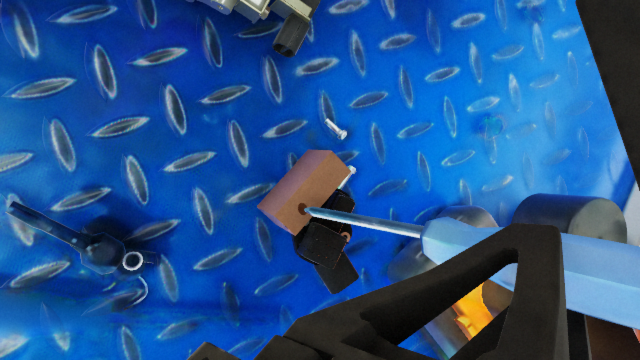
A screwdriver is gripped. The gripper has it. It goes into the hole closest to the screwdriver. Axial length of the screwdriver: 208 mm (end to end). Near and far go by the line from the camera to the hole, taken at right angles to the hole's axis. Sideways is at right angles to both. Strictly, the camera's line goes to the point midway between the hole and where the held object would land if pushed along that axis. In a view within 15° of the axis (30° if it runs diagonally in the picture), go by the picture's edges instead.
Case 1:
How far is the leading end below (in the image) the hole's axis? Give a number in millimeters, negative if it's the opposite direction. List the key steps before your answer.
Leading end at [305, 209], hole at [302, 209]
Gap along the axis ≈ 5.0 mm
Pushed straight in, it lands at [302, 208]
Its miss has a component of 0.3 px up in the image
Scale that way ≈ 1.78 px/mm
Offset = 0.3 / 1.78 = 0.2 mm
Answer: -0.2
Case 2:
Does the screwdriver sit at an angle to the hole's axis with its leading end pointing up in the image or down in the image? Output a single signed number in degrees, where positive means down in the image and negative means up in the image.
4
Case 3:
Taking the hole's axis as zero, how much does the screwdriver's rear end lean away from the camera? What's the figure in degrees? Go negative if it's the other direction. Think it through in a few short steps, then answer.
If it were straight, the screwdriver would be seen about 21° from end-on
It's seen about 33° from end-on
Its rear end leans 33 - 21 = 12° away from the camera, so its leading end points toward the camera
Answer: 12
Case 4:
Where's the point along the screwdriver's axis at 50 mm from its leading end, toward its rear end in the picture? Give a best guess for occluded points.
[362, 223]
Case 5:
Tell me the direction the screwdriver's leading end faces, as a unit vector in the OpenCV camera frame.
[-0.55, -0.07, 0.83]
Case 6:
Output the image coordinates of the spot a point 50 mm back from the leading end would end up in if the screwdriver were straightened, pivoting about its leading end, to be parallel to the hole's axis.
[342, 224]
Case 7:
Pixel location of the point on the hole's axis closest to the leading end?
[305, 210]
